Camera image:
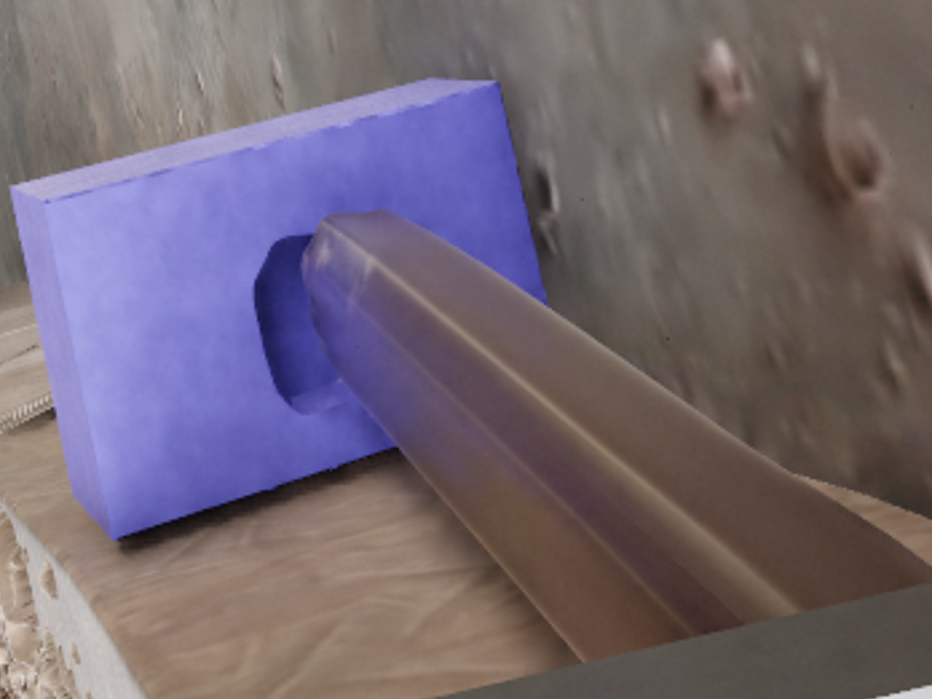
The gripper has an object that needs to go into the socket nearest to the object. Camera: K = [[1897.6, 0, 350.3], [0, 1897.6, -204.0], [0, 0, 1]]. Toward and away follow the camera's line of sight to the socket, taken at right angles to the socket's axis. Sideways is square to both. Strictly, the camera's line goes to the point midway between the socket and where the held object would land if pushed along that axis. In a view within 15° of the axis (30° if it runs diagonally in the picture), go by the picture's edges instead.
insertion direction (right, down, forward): [-0.33, 0.12, 0.94]
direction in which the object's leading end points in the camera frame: [-0.17, 0.09, 0.98]
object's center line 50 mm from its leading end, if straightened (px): [478, 329]
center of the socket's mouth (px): [321, 318]
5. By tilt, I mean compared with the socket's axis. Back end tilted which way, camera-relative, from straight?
Toward the camera.
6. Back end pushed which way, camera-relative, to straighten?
Away from the camera.
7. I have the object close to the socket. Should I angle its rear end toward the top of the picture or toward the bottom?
Top
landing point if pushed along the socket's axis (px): [361, 287]
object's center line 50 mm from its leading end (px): [425, 342]
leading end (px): [366, 289]
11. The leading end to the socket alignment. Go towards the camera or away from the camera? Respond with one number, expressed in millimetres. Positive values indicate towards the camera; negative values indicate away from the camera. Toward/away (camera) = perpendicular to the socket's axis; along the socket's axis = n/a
5
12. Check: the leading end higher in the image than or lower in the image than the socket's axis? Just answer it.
higher
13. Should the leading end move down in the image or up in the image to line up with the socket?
down
